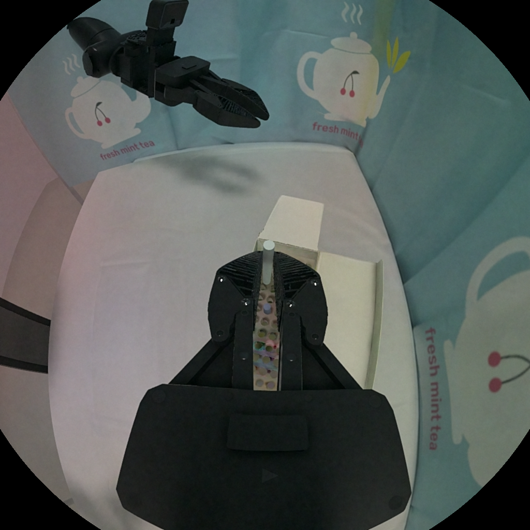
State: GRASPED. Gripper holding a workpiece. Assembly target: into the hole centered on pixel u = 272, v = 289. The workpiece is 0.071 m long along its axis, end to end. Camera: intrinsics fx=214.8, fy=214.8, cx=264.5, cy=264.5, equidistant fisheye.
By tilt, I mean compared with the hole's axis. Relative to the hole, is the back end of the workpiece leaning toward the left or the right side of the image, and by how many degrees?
Toward the right side, 2 degrees

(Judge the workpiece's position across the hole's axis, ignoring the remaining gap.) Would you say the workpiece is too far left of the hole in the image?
Yes

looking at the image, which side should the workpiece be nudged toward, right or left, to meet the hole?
right

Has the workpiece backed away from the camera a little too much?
No

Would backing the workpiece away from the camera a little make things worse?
No

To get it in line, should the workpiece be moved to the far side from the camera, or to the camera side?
To the far side from the camera, 4 mm.
